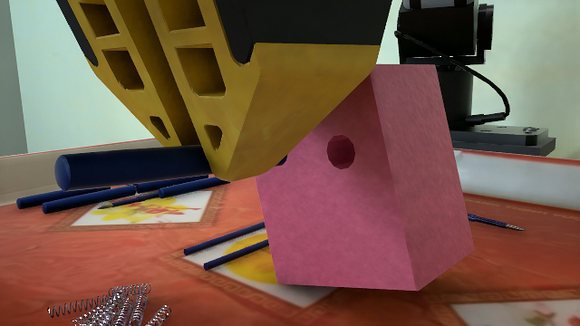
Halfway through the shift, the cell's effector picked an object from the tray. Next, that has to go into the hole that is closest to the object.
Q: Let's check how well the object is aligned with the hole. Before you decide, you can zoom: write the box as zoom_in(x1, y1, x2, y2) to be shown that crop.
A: zoom_in(200, 70, 350, 220)
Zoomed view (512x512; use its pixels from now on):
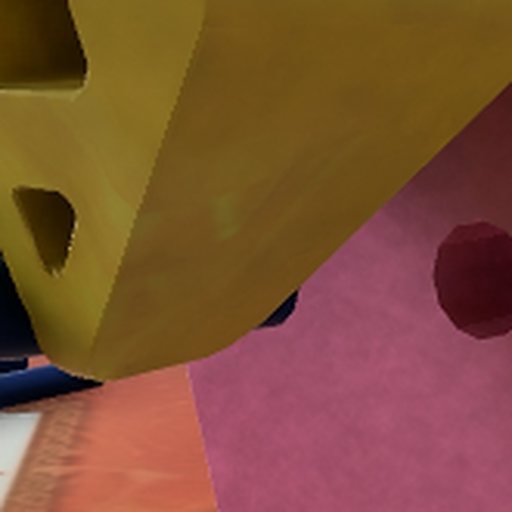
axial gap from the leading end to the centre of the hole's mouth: 24 mm
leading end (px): [270, 282]
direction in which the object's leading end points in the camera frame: [0.68, -0.08, 0.73]
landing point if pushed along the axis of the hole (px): [463, 246]

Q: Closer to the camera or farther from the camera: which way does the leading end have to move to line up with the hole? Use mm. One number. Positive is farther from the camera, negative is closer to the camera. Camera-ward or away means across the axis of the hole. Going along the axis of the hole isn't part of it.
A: -1

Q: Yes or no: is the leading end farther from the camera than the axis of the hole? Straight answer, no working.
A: yes
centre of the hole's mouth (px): [480, 280]

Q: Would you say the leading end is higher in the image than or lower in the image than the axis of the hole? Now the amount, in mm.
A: 3 mm higher
